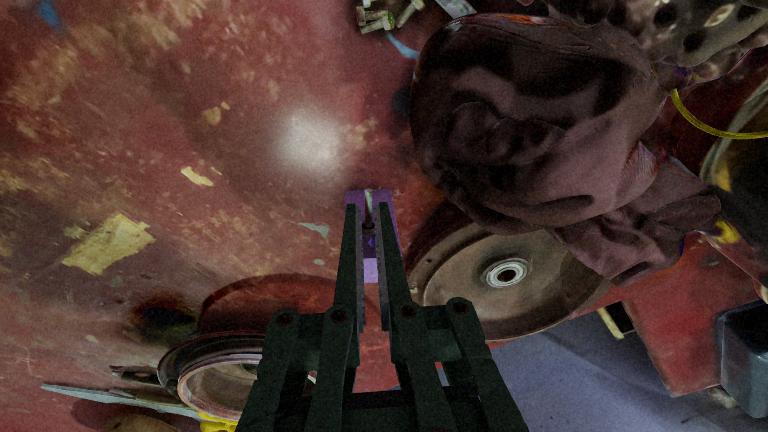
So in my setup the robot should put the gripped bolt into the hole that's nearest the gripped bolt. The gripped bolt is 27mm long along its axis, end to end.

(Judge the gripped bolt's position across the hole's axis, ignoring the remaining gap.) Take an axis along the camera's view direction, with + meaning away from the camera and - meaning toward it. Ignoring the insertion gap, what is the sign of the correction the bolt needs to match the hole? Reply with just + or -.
+
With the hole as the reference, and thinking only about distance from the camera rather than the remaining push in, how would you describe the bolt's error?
Closer to the camera than the target
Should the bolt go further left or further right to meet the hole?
right
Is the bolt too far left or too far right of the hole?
left
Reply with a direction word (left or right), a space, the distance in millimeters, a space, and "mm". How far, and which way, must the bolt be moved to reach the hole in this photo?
right 4.5 mm
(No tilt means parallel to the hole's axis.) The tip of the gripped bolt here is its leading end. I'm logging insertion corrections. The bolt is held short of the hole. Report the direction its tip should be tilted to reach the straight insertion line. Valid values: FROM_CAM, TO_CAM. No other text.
FROM_CAM
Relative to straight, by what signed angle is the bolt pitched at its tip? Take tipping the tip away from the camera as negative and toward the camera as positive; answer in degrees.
+7°
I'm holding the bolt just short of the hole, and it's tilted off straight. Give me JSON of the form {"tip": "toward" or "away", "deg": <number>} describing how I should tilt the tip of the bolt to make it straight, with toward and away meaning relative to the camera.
{"tip": "away", "deg": 7}
